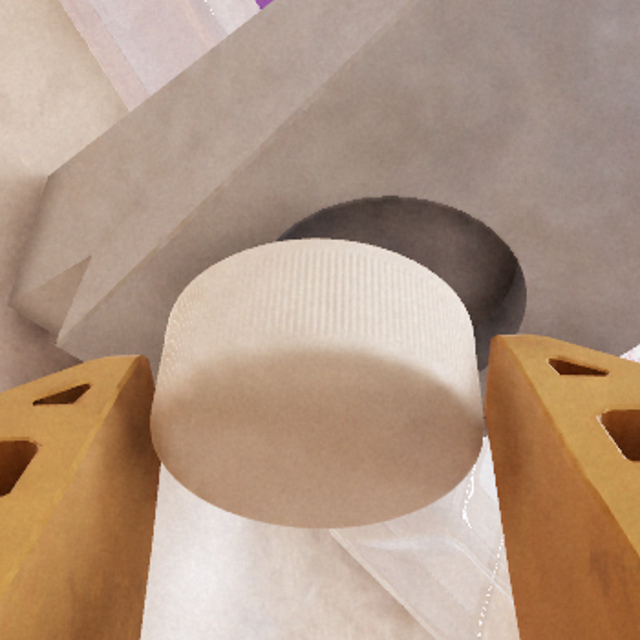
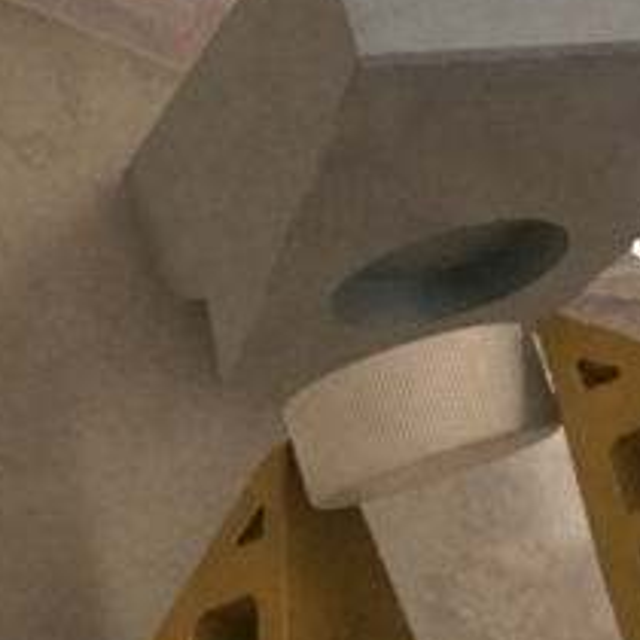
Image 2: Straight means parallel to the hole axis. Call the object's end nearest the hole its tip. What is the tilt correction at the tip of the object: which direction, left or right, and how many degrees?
Right, 2.4°

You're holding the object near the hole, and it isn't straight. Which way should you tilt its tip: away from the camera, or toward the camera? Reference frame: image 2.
away

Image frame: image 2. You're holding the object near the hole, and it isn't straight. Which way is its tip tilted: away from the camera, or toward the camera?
toward

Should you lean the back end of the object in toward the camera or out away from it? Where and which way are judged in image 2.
toward

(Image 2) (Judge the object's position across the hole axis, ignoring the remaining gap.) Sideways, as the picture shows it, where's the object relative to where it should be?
Too far left

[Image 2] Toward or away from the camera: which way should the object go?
Away from the camera

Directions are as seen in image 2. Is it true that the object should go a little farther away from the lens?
Yes

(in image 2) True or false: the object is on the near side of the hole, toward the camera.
True
